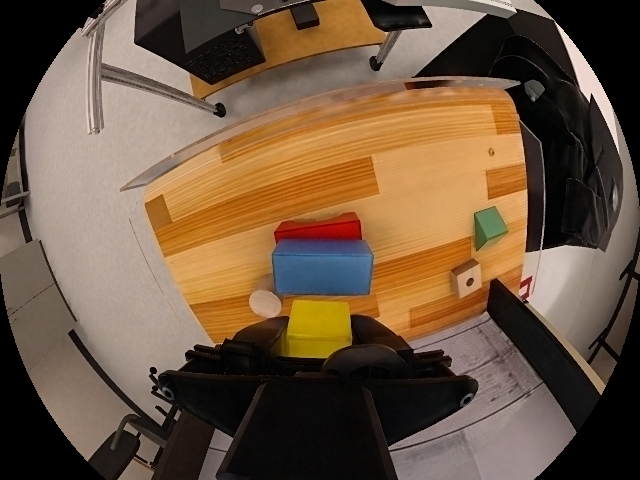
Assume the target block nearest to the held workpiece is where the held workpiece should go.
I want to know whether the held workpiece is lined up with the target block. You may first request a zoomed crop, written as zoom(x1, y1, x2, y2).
zoom(240, 220, 460, 440)
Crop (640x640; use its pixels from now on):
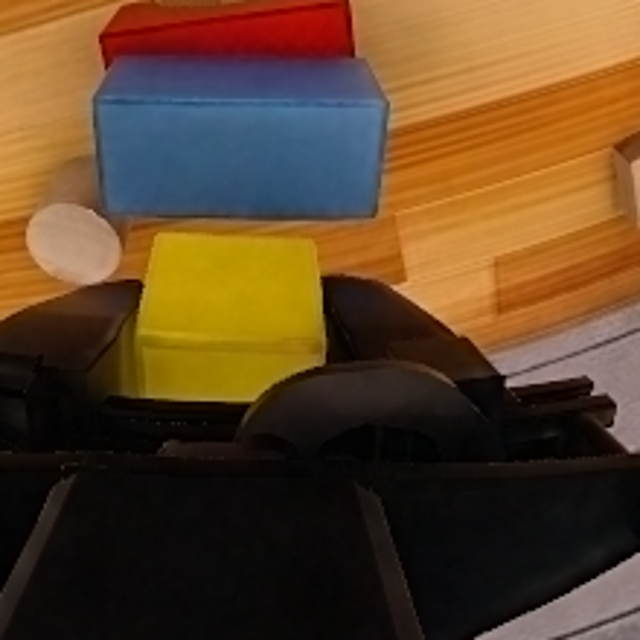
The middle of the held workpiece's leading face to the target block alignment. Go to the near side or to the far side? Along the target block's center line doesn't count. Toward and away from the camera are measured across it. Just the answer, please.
near side
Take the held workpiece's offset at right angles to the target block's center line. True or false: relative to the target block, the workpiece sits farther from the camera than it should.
True
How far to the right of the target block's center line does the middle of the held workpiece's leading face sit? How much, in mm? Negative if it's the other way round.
0
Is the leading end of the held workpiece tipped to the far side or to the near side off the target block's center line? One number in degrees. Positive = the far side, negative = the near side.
0
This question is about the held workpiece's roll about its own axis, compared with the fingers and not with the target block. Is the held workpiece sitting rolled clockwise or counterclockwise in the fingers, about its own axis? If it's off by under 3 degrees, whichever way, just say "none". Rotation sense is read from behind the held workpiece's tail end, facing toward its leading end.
none
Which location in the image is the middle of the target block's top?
[239, 164]
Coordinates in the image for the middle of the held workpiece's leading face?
[232, 289]
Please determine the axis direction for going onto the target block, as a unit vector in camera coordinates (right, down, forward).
[0.03, -0.33, 0.94]
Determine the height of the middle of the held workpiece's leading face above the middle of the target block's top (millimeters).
15
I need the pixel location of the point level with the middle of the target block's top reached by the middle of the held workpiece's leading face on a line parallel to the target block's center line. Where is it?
[234, 246]
